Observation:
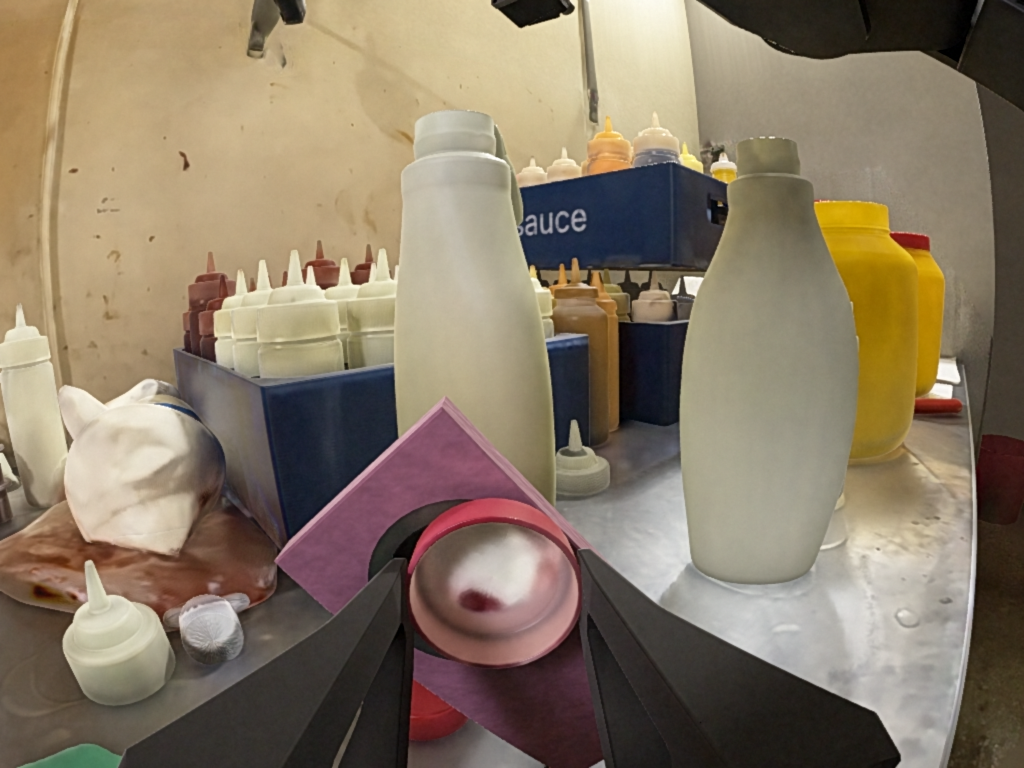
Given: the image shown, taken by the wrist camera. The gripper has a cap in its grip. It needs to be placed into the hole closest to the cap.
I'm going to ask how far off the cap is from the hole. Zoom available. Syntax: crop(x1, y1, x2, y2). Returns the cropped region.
crop(190, 348, 610, 768)
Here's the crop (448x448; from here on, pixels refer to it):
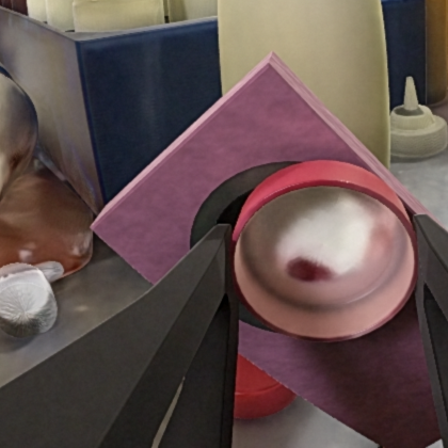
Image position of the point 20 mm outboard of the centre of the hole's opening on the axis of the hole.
(291, 309)
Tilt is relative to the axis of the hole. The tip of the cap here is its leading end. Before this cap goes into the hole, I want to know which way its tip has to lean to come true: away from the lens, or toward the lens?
Toward the lens
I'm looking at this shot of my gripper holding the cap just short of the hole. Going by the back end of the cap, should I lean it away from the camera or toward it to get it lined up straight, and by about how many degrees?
Away from the camera, 4°
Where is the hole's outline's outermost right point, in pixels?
(379, 258)
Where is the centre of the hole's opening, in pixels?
(294, 256)
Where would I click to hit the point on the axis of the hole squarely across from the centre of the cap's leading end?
(293, 264)
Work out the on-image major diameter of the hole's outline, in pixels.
170 px
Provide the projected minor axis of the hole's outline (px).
138 px
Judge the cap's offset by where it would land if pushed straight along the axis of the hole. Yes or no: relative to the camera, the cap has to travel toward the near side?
No
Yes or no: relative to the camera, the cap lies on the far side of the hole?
No
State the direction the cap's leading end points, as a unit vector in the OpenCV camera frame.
[-0.05, -0.11, 0.99]
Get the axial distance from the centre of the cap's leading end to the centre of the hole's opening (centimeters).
0.34 cm
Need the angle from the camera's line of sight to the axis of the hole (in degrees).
34 degrees
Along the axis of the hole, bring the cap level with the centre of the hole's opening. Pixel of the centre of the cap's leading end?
(323, 228)
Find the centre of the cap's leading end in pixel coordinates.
(323, 236)
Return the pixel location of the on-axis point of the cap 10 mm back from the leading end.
(324, 258)
